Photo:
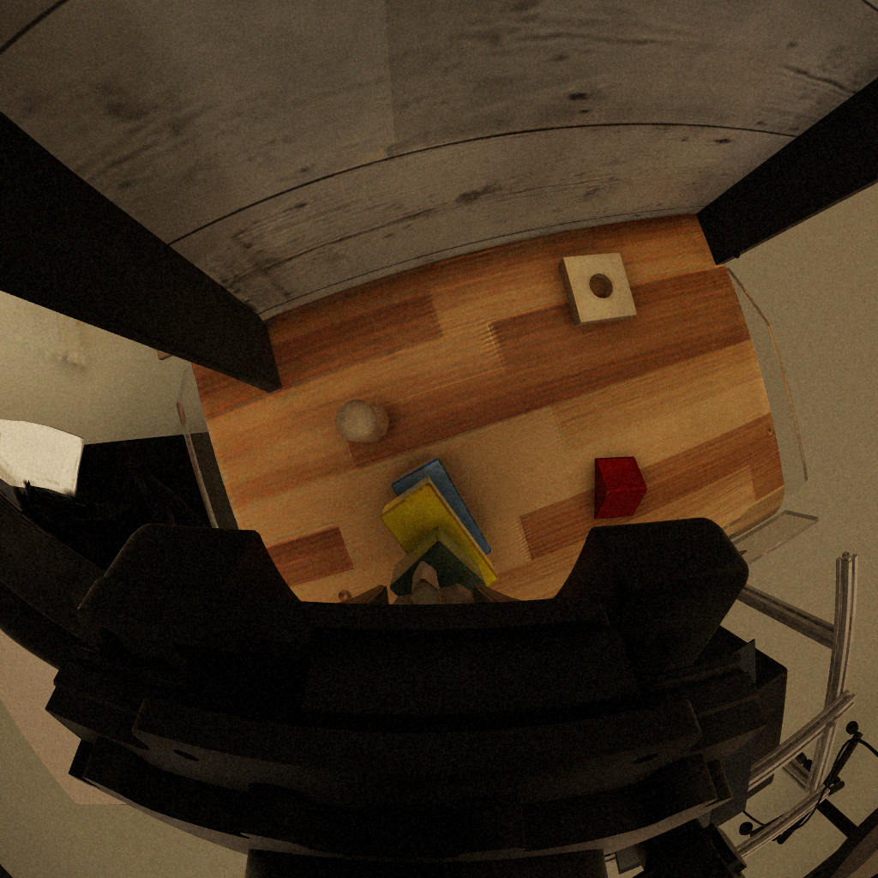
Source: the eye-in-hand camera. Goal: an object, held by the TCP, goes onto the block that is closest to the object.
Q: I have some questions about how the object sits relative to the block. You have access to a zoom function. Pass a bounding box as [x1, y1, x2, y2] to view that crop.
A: [320, 500, 530, 710]
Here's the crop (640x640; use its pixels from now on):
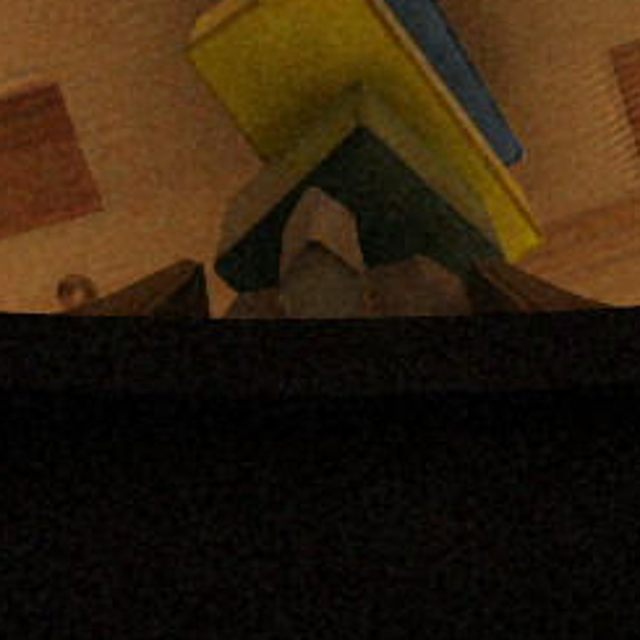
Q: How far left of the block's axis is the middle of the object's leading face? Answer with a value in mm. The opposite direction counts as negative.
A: +3.8
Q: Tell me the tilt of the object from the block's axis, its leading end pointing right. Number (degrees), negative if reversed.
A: 0
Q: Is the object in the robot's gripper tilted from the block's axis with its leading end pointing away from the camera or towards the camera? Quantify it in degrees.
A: Away, 3°
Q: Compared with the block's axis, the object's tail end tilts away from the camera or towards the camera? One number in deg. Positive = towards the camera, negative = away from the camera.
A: +3
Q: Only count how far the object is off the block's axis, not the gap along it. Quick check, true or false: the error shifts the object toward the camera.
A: False
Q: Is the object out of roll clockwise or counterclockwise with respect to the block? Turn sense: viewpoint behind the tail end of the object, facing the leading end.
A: Counterclockwise
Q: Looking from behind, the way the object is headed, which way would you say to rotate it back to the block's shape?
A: Clockwise.
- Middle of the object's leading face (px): (336,306)
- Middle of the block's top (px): (361,269)
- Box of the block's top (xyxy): [208, 123, 513, 403]
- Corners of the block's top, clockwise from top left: (208,271), (362,123), (513,263), (360,403)
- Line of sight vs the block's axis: 21°
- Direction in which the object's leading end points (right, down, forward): [-0.03, 0.04, 1.00]
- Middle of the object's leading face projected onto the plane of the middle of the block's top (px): (335,287)
